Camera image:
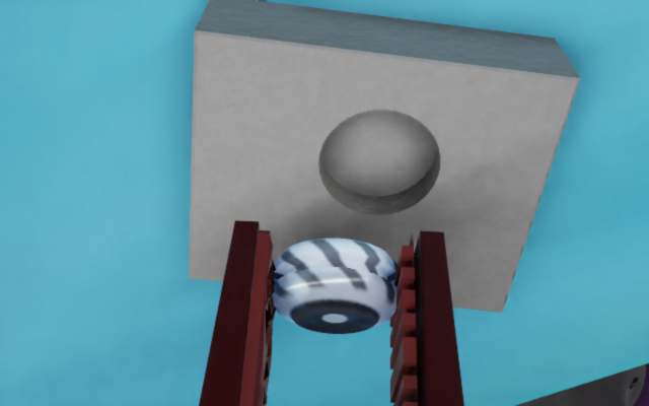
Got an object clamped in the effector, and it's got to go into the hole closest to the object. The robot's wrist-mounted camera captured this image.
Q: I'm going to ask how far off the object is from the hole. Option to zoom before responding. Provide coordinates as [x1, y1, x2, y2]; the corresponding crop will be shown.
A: [170, 30, 490, 350]
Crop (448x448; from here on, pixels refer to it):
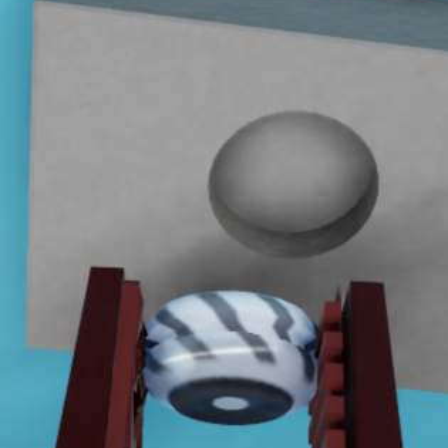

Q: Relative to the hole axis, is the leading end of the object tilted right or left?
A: Right

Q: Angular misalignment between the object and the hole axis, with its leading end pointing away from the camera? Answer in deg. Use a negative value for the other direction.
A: -26.6

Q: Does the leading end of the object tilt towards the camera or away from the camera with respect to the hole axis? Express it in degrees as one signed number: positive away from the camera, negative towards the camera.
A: -26.6

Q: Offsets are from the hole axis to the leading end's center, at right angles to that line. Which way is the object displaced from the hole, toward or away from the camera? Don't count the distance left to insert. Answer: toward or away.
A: away

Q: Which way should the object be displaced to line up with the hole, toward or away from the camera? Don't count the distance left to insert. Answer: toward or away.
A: toward

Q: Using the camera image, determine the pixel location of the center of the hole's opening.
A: [293, 188]

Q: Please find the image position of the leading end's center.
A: [233, 316]

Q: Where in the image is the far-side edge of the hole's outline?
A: [293, 258]

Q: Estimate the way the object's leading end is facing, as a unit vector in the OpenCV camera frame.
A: [0.04, -0.86, 0.50]

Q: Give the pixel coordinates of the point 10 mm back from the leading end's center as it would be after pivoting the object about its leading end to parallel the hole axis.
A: [232, 366]

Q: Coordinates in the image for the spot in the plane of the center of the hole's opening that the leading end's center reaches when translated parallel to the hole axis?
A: [235, 237]
